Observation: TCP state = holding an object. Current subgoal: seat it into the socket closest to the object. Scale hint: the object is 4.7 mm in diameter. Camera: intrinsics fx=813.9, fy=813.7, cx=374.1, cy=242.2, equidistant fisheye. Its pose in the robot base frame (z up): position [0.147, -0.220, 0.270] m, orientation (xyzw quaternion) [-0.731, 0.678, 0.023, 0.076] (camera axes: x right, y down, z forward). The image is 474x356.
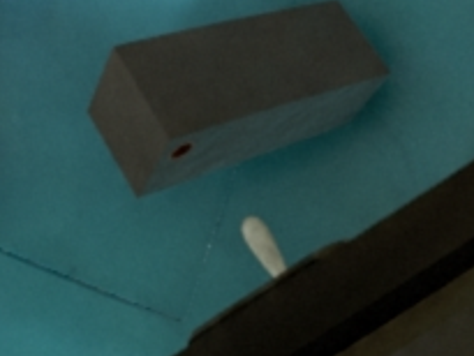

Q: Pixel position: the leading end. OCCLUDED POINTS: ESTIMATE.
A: (247, 218)
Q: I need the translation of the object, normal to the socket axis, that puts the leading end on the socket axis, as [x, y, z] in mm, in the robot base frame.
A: [-4.0, 5.0, -11.5]
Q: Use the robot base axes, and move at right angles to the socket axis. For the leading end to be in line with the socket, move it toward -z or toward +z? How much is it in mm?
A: -z, 11.5 mm
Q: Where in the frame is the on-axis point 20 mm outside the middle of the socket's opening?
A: (228, 225)
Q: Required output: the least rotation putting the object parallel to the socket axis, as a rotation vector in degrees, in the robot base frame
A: [0, 0, 2]
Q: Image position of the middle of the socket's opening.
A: (181, 150)
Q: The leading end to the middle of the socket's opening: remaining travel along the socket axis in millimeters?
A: 24.0 mm
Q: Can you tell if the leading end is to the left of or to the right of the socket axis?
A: right
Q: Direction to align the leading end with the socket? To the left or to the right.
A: left
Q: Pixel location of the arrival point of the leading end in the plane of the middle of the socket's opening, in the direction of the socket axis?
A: (186, 121)
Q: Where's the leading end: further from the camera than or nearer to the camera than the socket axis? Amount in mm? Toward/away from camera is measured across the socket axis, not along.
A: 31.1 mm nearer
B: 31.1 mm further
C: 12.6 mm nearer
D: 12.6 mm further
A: C
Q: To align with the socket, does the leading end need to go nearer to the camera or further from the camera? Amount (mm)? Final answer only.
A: further, 12.6 mm
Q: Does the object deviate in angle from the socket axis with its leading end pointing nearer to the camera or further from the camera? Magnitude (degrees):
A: 0°
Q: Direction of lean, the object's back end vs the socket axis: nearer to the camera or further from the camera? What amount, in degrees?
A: 0°
